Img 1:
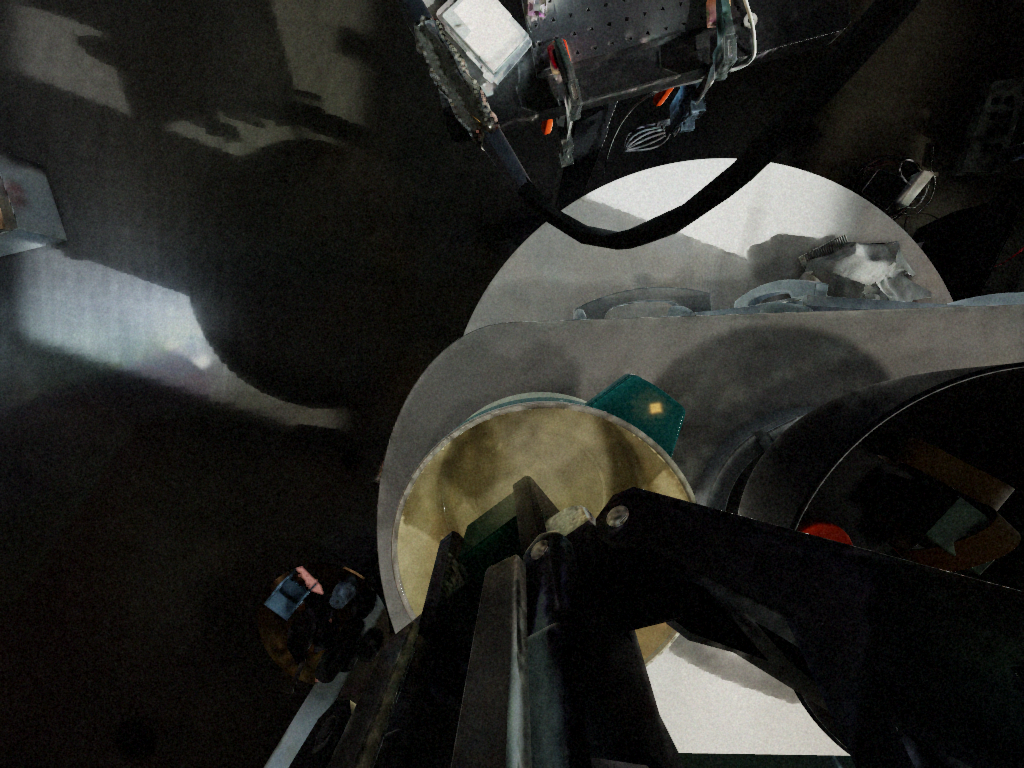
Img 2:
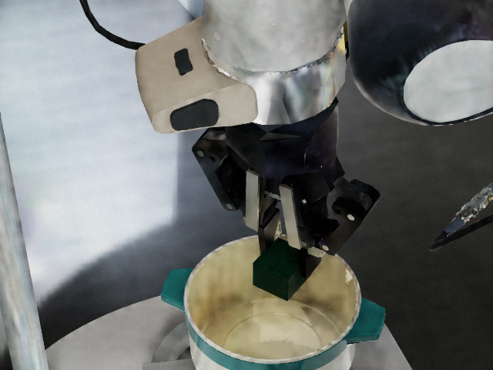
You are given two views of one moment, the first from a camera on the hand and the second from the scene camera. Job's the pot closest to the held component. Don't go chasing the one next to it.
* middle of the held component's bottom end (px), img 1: (522, 535)
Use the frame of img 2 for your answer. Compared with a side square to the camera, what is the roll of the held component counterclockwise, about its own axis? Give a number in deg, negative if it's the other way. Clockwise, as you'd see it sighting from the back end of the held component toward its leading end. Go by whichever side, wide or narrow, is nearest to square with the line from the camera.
-32
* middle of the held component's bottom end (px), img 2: (282, 279)
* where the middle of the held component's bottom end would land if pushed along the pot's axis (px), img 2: (282, 282)
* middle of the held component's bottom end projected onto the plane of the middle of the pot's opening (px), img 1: (522, 532)
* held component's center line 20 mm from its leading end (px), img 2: (282, 259)
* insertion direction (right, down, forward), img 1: [0.04, -0.11, 0.99]
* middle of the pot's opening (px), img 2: (272, 295)
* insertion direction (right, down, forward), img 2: [0.02, 0.74, 0.67]
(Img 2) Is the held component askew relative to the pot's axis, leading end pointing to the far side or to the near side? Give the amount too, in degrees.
0°
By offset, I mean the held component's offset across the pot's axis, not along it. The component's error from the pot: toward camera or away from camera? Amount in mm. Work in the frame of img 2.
Away from camera, 12.5 mm.
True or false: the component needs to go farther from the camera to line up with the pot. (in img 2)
False
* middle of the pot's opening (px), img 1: (546, 558)
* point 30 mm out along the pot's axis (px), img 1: (552, 617)
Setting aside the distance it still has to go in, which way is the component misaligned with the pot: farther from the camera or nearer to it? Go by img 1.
Nearer
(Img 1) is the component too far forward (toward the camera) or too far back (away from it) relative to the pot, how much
too far forward, 11.2 mm
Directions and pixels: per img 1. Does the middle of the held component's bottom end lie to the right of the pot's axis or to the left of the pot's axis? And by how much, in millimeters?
left, 9.0 mm
